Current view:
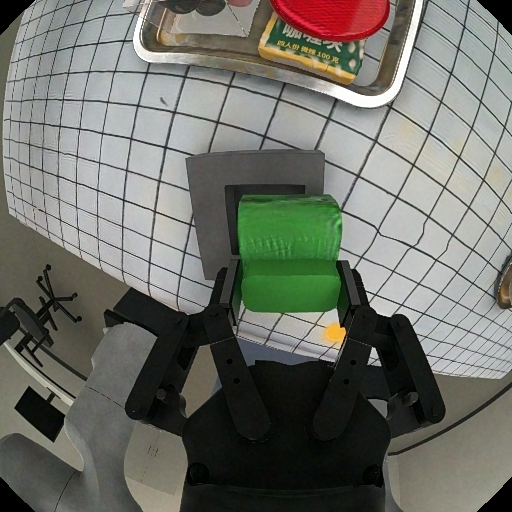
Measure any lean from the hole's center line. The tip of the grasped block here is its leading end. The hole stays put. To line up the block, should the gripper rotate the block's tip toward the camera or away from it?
Rotate the tip 2° toward the camera.
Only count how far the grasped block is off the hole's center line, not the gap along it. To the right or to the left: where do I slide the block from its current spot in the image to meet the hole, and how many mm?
To the left, 18 mm
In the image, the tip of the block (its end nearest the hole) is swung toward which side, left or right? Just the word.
left
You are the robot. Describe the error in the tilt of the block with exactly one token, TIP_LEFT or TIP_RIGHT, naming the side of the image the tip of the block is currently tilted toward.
TIP_LEFT
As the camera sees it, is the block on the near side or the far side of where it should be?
the near side
